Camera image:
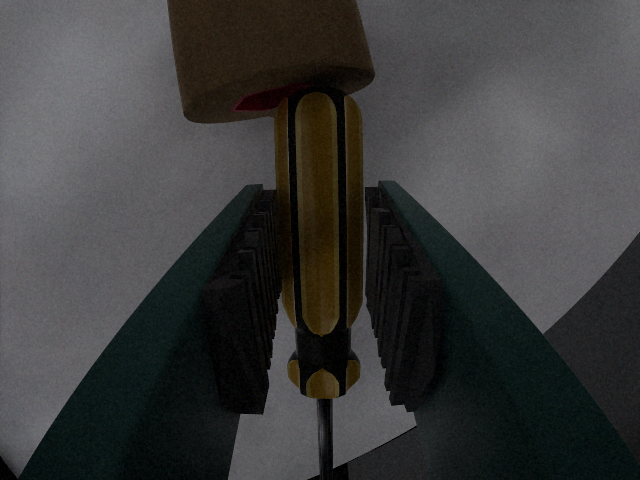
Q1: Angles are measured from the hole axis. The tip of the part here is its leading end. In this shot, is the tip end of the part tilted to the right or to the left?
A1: It's tilted to the right.
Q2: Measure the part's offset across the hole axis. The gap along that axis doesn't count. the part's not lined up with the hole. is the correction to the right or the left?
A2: to the left
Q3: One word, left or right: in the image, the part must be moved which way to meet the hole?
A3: left
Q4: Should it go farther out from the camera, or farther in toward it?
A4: Farther out from the camera, 6.8 mm.
